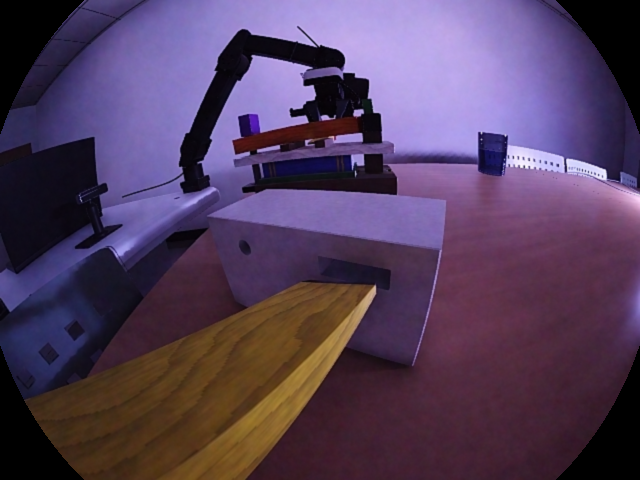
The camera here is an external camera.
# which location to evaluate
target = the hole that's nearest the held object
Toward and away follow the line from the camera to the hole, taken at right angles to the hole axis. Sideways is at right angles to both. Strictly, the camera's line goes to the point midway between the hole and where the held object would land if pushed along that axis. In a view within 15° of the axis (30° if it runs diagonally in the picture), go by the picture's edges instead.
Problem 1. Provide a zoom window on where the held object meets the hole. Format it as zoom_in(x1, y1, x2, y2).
zoom_in(160, 140, 470, 450)
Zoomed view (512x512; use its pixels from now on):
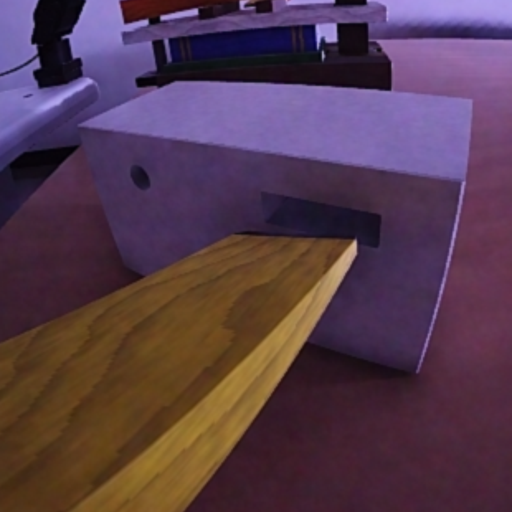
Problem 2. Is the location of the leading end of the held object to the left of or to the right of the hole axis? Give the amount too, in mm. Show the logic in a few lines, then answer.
Leading end at (300, 235), hole at (317, 219)
Gap along the axis ≈ 6.9 mm
Pushed straight in, it lands at (313, 217)
Its miss has a component of 4.3 px to the left
Scale that way ≈ 4.64 px/mm
Offset = 4.3 / 4.64 = 0.9 mm
=> 0.9 mm left
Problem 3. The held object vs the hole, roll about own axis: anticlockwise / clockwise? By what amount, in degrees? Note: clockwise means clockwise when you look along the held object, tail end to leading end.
10° anticlockwise
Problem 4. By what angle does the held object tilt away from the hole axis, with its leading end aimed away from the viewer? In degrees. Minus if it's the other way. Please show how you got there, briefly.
If it were straight, the held object would be seen about 45° from end-on
It's seen about 31° from end-on
Its tail end leans 45 - 31 = 14° toward the viewer, so its leading end points away from the viewer
=> 14
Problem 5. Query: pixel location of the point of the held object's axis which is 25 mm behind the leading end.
(235, 292)
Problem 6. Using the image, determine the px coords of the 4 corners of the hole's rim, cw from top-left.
(260, 190), (381, 214), (378, 248), (264, 222)
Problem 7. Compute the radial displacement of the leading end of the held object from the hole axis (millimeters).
1.0
